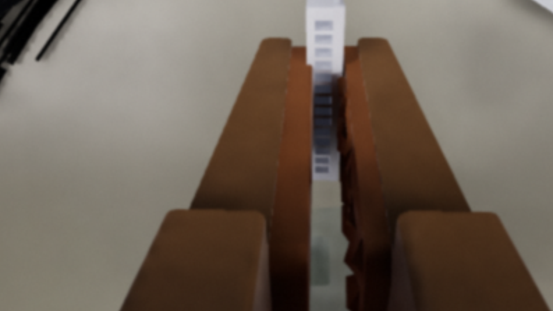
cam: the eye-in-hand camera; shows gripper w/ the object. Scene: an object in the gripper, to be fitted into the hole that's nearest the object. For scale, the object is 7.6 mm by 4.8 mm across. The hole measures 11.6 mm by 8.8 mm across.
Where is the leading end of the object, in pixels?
(323, 162)
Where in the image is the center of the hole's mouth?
(304, 260)
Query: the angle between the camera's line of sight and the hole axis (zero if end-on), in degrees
49
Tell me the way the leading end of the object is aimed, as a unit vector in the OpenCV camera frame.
[0.01, 0.83, 0.55]
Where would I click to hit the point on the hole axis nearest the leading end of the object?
(291, 172)
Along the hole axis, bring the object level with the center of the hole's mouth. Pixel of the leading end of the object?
(334, 249)
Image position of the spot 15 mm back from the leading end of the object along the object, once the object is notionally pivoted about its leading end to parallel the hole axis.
(312, 78)
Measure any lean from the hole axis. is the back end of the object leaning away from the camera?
no
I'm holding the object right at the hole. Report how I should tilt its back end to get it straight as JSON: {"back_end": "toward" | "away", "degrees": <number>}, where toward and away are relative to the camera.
{"back_end": "away", "degrees": 18}
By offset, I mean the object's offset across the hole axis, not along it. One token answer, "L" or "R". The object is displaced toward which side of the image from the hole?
R
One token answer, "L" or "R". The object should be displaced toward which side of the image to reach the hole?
L
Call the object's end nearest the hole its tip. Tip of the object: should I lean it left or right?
Right.
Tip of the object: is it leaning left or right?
Left.
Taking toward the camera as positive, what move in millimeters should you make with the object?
1 mm
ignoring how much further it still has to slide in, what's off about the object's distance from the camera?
it's too far
